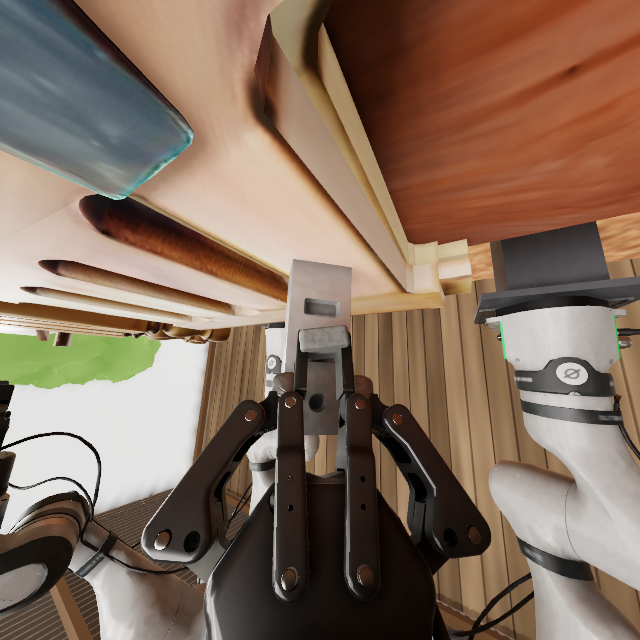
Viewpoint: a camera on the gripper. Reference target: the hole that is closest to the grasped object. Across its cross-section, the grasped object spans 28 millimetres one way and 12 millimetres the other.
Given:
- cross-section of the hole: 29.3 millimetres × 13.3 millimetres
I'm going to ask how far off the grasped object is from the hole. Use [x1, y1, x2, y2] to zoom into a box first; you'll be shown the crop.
[260, 290, 360, 390]
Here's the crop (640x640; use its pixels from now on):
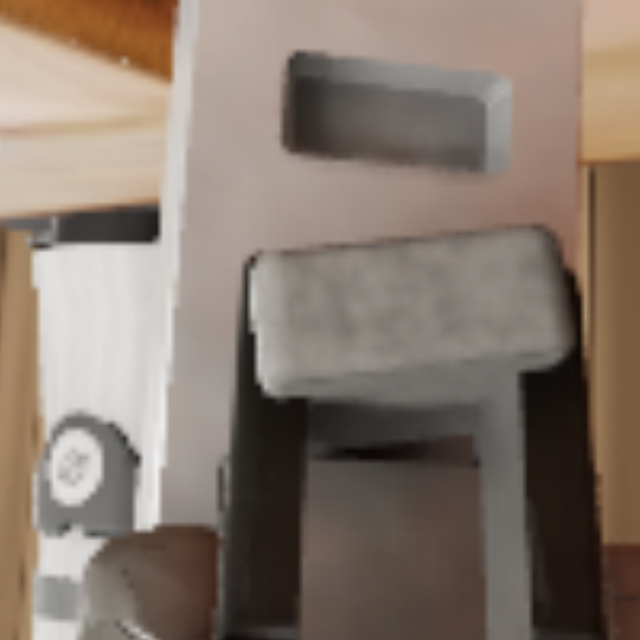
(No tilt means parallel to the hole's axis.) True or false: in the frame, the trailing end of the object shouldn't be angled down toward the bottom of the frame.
False
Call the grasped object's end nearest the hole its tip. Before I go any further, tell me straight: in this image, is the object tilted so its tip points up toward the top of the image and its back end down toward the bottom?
No
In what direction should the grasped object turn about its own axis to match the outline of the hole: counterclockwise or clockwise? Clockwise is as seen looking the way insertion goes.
clockwise
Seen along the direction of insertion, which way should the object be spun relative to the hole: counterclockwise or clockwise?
It should be spun clockwise.
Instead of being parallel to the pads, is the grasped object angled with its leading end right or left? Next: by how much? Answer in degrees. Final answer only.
0 degrees
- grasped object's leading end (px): x=375, y=395
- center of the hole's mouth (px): x=384, y=404
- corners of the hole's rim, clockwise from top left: x=266, y=340, x=503, y=357, x=500, y=467, x=259, y=454
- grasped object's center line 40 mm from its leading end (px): x=415, y=303
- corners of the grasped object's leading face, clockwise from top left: x=252, y=357, x=483, y=332, x=499, y=432, x=263, y=460
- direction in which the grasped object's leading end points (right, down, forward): [-0.09, 0.34, 0.94]
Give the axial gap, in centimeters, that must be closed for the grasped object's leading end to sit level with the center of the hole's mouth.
Unclear when looking along the axis: probably 0.00 to 1.20 cm. A look from the side would help.
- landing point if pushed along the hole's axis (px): x=363, y=398
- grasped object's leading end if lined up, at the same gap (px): x=398, y=401
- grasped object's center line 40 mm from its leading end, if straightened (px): x=474, y=370
